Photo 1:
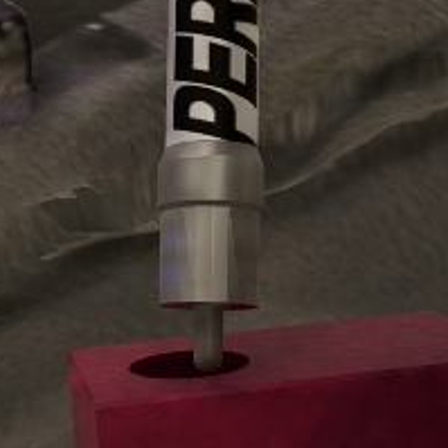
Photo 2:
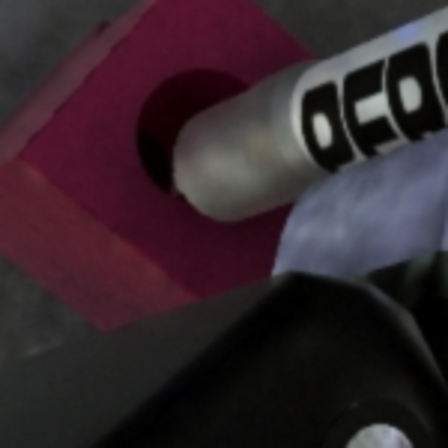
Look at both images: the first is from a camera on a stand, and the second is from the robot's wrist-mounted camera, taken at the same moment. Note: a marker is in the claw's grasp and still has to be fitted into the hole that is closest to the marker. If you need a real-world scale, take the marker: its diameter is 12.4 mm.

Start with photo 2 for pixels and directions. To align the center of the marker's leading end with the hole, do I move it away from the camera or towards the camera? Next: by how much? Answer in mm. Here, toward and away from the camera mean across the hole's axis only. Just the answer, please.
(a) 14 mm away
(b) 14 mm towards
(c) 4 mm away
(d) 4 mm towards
c

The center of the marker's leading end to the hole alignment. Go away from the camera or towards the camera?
away

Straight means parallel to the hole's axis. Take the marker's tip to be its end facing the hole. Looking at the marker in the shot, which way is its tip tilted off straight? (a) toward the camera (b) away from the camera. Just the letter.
a

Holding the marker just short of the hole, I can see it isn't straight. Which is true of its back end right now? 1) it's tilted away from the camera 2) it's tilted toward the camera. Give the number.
1
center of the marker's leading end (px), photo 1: (207, 372)
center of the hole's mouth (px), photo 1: (188, 363)
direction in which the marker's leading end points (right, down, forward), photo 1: [-0.03, 0.99, -0.14]
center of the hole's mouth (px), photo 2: (205, 136)
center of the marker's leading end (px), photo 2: (182, 181)
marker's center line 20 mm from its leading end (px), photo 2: (300, 134)
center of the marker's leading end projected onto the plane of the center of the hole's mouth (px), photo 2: (182, 181)
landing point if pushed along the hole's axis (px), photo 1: (207, 372)
